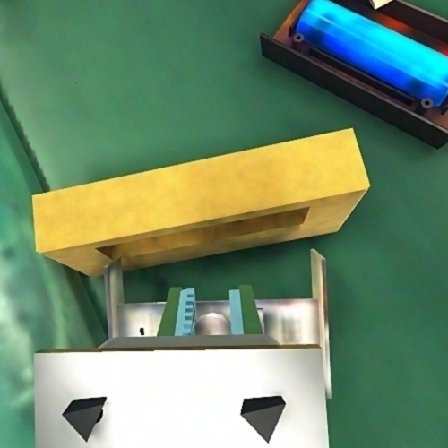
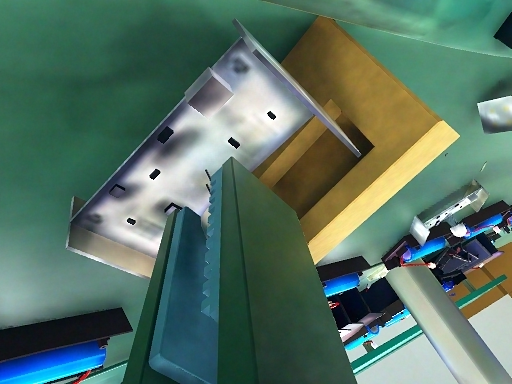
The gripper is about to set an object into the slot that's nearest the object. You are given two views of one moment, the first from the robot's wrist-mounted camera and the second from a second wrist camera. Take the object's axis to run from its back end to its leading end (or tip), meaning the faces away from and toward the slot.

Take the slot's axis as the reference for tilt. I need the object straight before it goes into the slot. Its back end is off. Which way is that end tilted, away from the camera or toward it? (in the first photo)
Away from the camera.

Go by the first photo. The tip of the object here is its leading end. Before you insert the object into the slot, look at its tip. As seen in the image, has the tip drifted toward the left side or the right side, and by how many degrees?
The right side, 7 degrees

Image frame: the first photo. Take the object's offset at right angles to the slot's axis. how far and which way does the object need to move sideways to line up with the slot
1.8 mm left

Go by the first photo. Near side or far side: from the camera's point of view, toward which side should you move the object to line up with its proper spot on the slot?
Far side
